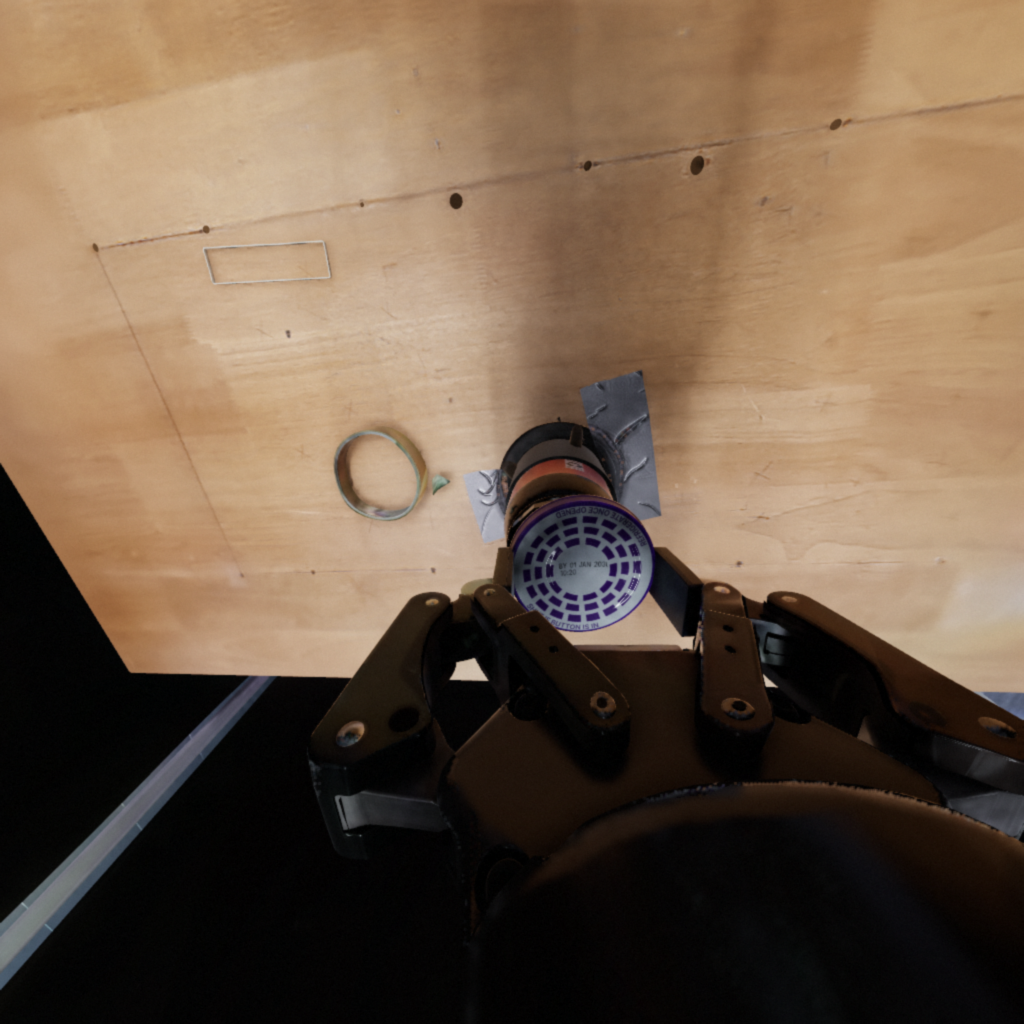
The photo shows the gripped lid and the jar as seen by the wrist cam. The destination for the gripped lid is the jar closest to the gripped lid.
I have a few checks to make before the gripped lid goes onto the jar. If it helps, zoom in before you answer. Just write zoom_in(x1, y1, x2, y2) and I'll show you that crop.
zoom_in(440, 430, 700, 690)
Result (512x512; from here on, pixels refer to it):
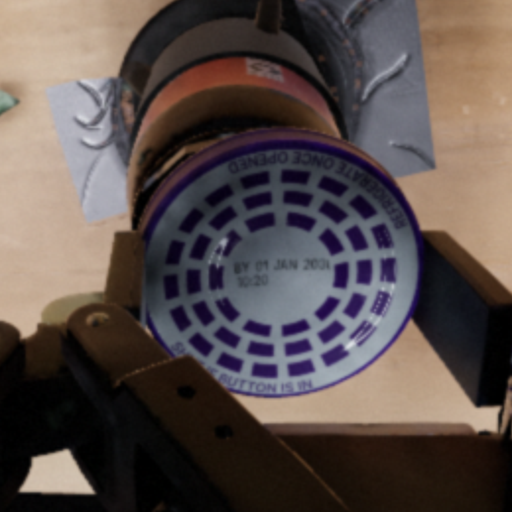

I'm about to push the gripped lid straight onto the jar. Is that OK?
No. Swing the gripped lid's rear end 5.7° to the left, pivoting on its leading end. Shift the gripped lid 8.1 mm to the left and 6.2 mm away from the viewer. Then slide it straight on.
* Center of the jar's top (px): [239, 246]
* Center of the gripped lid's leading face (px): [273, 262]
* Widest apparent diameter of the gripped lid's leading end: 285 px
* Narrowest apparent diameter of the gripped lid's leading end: 251 px
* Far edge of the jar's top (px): [249, 340]
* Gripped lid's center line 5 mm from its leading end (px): [277, 272]
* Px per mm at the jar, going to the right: 3.7
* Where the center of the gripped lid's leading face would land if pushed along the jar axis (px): [268, 223]
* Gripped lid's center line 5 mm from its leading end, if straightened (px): [275, 272]
